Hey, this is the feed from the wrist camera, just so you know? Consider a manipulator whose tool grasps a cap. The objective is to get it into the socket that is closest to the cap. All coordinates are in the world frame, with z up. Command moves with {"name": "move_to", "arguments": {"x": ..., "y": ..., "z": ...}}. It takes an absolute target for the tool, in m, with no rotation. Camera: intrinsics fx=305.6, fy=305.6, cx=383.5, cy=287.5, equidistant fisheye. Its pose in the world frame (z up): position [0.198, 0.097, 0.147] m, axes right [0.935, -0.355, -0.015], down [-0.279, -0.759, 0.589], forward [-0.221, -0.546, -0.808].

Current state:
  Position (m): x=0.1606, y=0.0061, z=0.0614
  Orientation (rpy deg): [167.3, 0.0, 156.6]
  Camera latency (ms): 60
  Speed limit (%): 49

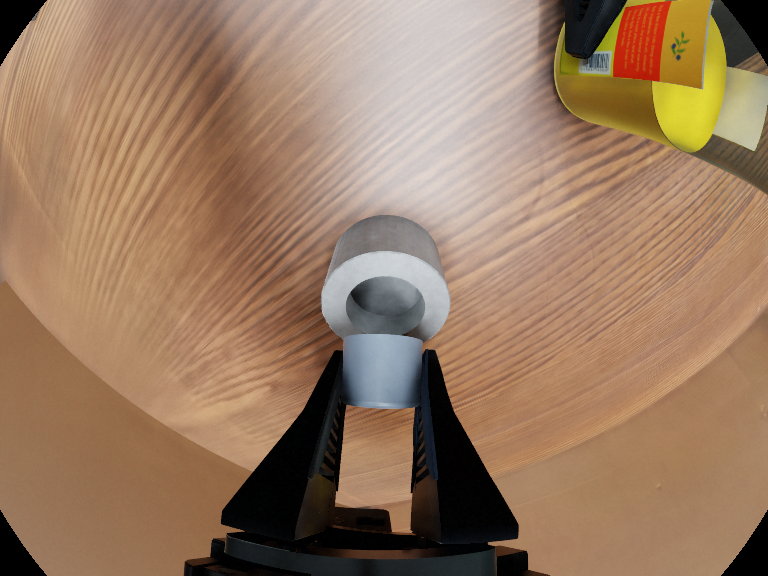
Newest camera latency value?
60 ms
